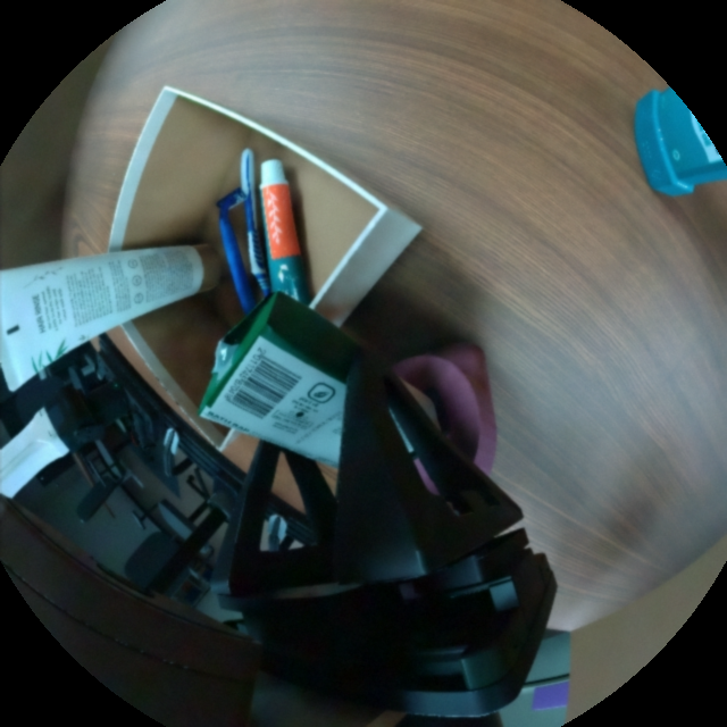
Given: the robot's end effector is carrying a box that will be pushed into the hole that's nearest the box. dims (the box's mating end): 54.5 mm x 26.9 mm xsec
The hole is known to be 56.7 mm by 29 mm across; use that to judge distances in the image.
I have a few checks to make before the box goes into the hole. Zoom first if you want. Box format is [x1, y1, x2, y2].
[170, 180, 580, 590]
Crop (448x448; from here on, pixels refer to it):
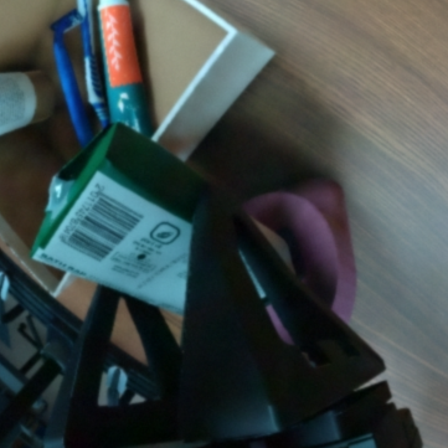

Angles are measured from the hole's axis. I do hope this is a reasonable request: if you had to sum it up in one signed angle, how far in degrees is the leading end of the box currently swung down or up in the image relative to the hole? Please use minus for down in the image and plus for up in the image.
-4.0°

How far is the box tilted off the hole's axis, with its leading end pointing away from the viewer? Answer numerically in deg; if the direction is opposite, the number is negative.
1.6

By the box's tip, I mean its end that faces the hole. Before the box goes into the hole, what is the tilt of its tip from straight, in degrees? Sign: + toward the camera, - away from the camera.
-1.6°

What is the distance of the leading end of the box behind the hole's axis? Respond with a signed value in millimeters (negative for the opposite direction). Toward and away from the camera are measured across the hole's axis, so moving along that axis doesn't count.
-3.7
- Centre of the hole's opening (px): (245, 284)
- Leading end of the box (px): (243, 284)
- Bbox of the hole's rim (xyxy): [206, 236, 297, 325]
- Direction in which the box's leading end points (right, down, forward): [0.71, 0.48, 0.51]
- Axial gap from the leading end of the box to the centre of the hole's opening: 4.6 mm
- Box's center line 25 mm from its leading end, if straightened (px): (200, 268)
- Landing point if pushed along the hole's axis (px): (250, 286)
